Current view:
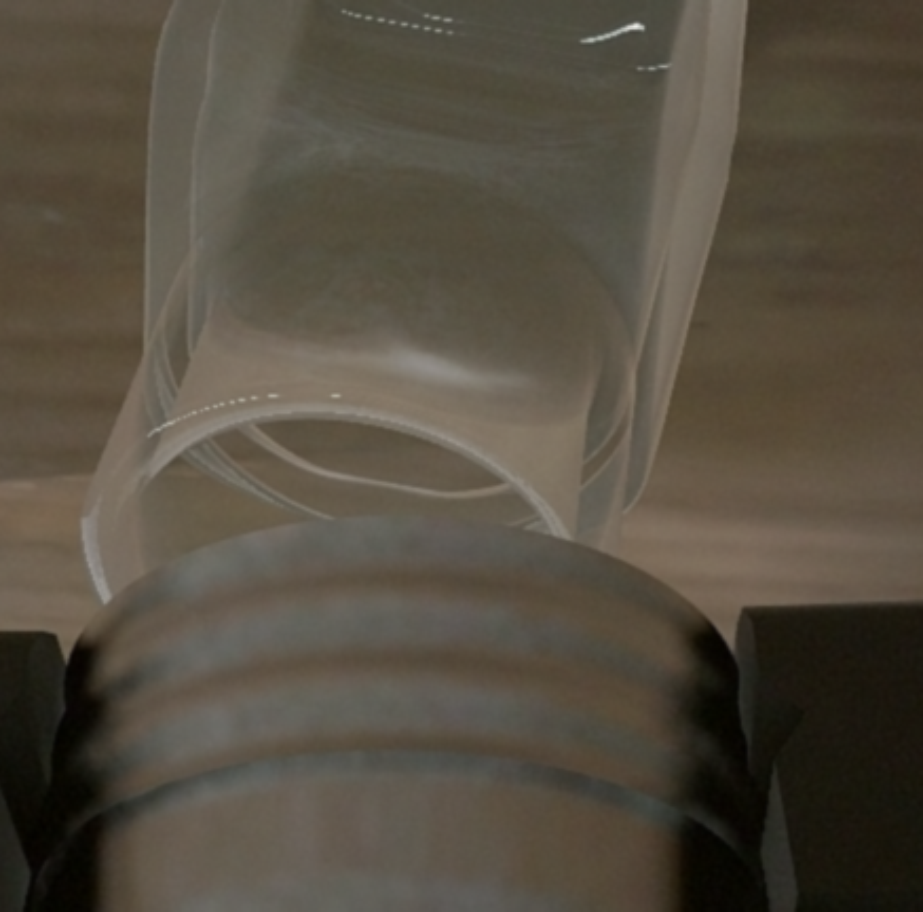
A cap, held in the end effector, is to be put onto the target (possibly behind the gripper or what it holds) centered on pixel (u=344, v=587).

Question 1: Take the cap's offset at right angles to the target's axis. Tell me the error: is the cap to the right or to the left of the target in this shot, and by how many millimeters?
To the right, 5 millimeters

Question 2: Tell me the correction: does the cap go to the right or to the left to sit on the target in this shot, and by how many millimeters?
To the left, 5 millimeters

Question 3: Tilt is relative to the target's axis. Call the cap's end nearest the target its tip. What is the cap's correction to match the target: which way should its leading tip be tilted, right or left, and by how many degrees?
Right, 8 degrees

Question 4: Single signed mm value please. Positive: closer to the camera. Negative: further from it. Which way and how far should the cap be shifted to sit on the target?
-5

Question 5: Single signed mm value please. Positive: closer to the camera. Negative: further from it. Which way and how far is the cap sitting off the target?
5

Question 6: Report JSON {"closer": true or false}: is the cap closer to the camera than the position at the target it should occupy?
{"closer": true}

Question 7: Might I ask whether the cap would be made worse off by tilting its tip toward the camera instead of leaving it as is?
Yes
